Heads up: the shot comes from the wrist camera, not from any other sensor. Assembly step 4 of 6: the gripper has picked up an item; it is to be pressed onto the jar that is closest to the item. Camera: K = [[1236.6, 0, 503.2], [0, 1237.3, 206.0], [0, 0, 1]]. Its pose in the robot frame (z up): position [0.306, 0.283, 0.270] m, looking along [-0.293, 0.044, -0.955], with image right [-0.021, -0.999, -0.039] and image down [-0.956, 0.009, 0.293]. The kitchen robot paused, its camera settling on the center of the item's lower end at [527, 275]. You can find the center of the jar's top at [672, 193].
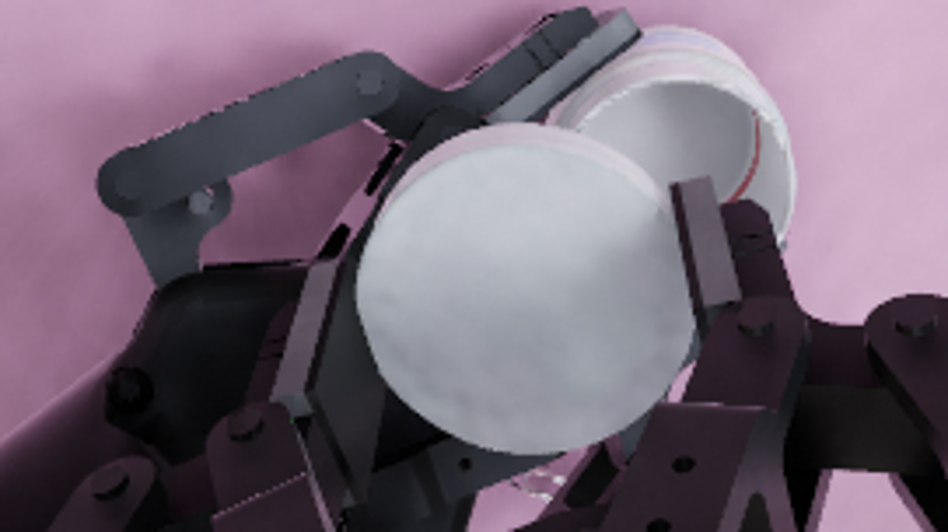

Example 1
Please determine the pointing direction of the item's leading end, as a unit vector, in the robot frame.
[0.06, -0.05, -1.00]
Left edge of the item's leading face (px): [370, 290]
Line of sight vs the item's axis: 24°
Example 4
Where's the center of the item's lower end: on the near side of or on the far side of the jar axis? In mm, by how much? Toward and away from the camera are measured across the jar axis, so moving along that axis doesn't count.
Far side, 3 mm
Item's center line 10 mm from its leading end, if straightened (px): [526, 296]
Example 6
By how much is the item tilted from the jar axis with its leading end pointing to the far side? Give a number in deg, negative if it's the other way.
-3
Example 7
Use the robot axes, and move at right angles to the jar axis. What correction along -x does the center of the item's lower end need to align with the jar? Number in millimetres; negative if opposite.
-6
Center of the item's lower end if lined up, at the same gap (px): [686, 239]
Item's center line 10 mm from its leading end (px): [523, 300]
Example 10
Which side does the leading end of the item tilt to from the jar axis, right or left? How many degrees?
Right, 3°
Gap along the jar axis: 27 mm
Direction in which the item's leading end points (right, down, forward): [0.09, -0.35, 0.93]
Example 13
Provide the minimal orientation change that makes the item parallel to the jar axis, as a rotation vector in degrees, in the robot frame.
[3, 3, 0]
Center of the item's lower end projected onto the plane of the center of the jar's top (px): [530, 226]
